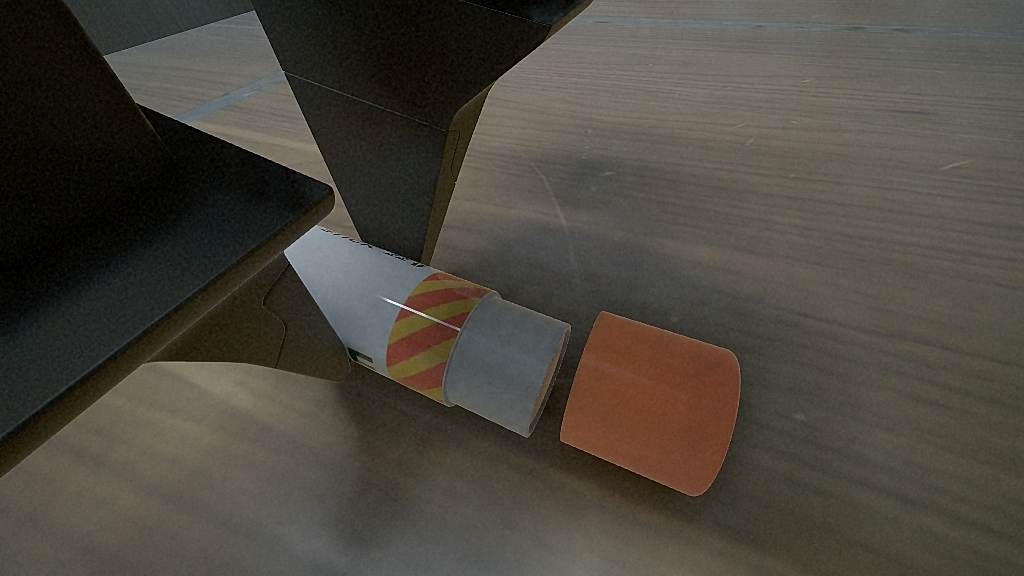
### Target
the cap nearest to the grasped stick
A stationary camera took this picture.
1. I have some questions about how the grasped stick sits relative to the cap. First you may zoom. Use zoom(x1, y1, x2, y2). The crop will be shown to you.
zoom(230, 96, 710, 576)
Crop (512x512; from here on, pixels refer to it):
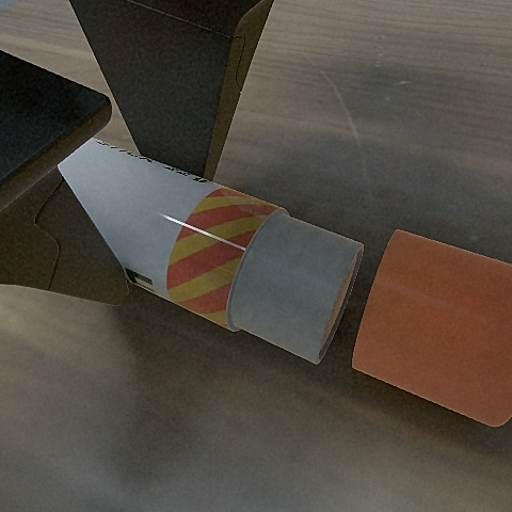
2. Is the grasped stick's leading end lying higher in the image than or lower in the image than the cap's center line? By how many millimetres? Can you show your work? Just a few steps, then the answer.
Leading end at (341, 302), cap at (376, 296)
Gap along the axis ≈ 5.9 mm
Pushed straight in, it lands at (370, 314)
Its miss has a component of 18.0 px toward the bottom of the picture
Scale that way ≈ 5.31 px/mm
Offset = 18.0 / 5.31 = 3.4 mm
Answer: 3.4 mm lower
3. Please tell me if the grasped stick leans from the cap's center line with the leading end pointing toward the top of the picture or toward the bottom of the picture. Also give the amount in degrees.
2° down
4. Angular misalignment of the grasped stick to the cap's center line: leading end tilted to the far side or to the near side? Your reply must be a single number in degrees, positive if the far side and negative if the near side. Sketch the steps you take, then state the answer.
Leading end at (341, 302)
50 mm back along its center line: (138, 216)
If it were straight, that would be at (144, 227)
The difference has a component of 10.5 px to the near side
At about 2.88 px/mm, that's 10.5 / 2.88 = 3.6 mm
Its rear end leans asin(3.6 / 50) = 4° that way, so its leading end points to the far side
Answer: 4
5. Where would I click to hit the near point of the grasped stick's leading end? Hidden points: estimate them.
(334, 302)
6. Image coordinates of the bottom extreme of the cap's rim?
(355, 362)
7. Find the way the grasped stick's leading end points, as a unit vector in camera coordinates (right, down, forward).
[0.91, 0.33, -0.27]
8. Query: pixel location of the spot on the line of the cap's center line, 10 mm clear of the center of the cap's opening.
(328, 279)
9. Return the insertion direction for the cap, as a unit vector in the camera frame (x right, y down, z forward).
[0.90, 0.27, -0.33]
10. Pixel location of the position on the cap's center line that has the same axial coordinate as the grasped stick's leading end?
(347, 286)
